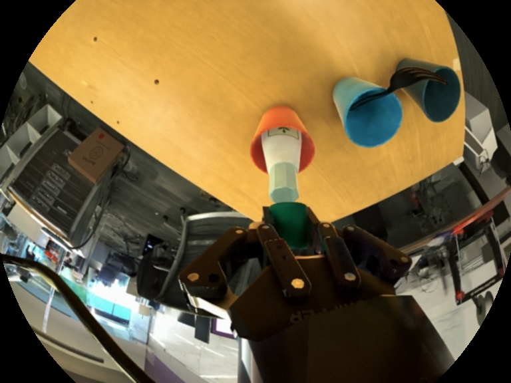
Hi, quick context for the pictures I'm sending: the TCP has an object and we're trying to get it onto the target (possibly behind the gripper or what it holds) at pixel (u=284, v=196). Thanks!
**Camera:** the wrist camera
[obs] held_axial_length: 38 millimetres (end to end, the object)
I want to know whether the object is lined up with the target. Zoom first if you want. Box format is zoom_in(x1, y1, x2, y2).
zoom_in(260, 170, 360, 270)
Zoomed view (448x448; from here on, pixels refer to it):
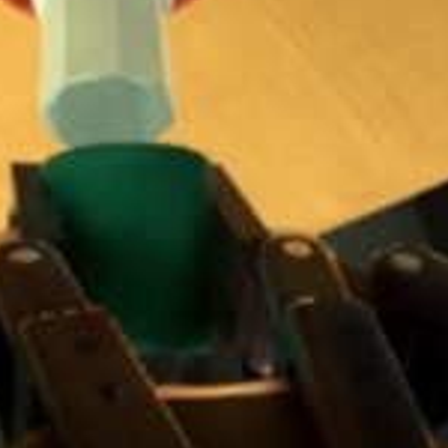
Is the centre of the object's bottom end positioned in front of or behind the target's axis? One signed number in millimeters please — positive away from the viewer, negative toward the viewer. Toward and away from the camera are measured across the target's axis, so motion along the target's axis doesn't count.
-0.3
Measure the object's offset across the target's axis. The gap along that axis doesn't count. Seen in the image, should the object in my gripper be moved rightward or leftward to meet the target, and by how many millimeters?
Leftward, 3.5 mm
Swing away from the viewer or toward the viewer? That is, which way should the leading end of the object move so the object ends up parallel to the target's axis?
Away
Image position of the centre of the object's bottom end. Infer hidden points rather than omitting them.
[126, 161]
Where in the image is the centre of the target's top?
[107, 116]
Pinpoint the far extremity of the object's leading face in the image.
[127, 179]
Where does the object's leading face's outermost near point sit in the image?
[125, 139]
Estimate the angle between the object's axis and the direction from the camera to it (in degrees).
76.5°
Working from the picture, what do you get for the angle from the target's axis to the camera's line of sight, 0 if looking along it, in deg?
51.0°
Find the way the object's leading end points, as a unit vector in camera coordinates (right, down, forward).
[0.03, -0.95, 0.31]
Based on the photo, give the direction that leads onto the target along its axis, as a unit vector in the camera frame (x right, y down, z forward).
[0.07, -0.76, 0.65]
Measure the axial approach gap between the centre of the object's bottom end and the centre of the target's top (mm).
12.1 mm
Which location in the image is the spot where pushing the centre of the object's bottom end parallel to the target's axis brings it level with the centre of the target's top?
[124, 115]
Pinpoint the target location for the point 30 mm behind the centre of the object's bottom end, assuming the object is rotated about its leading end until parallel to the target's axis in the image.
[131, 296]
